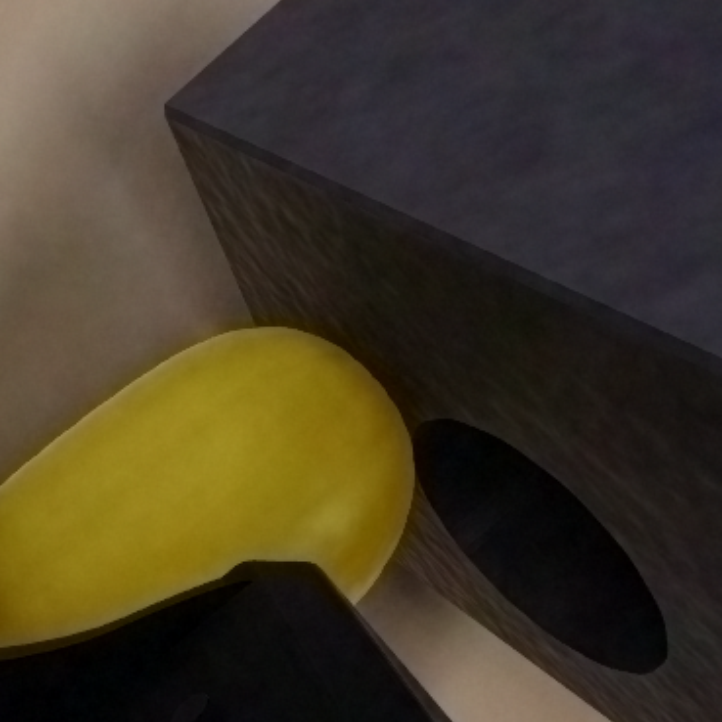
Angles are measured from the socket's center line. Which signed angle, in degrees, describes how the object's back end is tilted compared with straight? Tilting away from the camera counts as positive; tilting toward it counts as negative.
+4°

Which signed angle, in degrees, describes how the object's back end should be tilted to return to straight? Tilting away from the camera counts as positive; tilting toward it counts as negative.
-4°

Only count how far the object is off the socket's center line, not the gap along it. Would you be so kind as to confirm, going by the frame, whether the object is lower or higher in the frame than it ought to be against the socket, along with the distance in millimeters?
Higher, 21.3 mm

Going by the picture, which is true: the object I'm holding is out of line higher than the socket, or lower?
higher

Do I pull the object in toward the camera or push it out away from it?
Push it out away from the camera, 1.2 mm.

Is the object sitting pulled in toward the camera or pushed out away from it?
Pulled in toward the camera, 1.2 mm.
